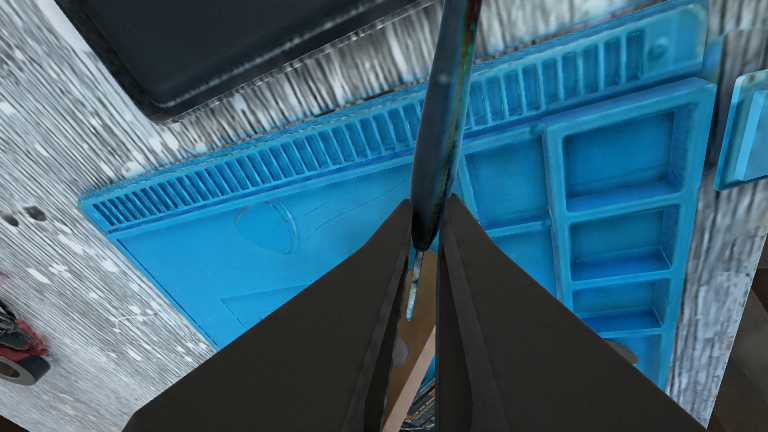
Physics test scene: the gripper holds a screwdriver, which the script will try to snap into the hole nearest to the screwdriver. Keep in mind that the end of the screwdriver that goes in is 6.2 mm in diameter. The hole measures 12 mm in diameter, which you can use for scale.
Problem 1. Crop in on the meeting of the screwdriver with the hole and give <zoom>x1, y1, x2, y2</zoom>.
<zoom>340, 270, 500, 430</zoom>
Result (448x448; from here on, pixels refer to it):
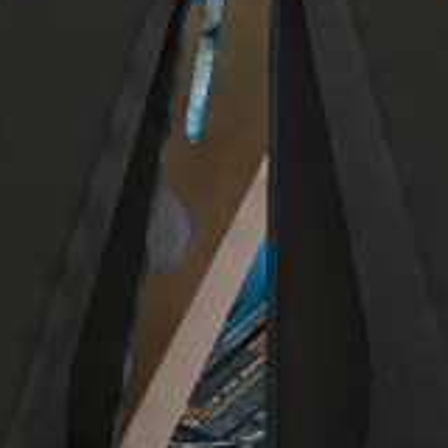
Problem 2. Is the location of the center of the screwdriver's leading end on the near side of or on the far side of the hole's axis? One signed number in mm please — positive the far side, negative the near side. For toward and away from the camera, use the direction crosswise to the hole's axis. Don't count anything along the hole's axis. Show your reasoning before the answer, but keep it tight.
Leading end at [191, 140], hole at [144, 225]
Gap along the axis ≈ 15.5 mm
Pushed straight in, it lands at [176, 212]
Its miss has a component of 19.0 px to the far side
Scale that way ≈ 6.56 px/mm
Offset = 19.0 / 6.56 = 2.9 mm
Answer: +2.9
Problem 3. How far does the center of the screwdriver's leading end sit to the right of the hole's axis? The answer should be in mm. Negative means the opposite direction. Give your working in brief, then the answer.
Leading end at [191, 140], hole at [144, 225]
Gap along the axis ≈ 15.5 mm
Pushed straight in, it lands at [176, 212]
Its miss has a component of 29.5 px right
Scale that way ≈ 7.4 px/mm
Offset = 29.5 / 7.4 = 4.0 mm
Answer: +4.0
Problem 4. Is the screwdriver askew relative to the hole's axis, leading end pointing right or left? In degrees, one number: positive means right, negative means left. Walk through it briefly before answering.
Leading end at [191, 140]
10 mm back along its center line: [200, 87]
If it were straight, that would be at [201, 88]
The difference has a component of 1.2 px left
At about 8.32 px/mm, that's 1.2 / 8.32 = 0.1 mm
Its tail end leans asin(0.1 / 10) = 1° that way, so its leading end points right
Answer: +1
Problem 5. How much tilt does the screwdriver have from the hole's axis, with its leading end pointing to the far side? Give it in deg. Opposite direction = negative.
-1
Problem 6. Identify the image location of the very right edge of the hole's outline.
[189, 235]
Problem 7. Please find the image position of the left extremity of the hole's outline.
[100, 215]
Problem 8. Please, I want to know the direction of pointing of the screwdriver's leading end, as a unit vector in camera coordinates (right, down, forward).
[-0.07, 0.83, 0.55]
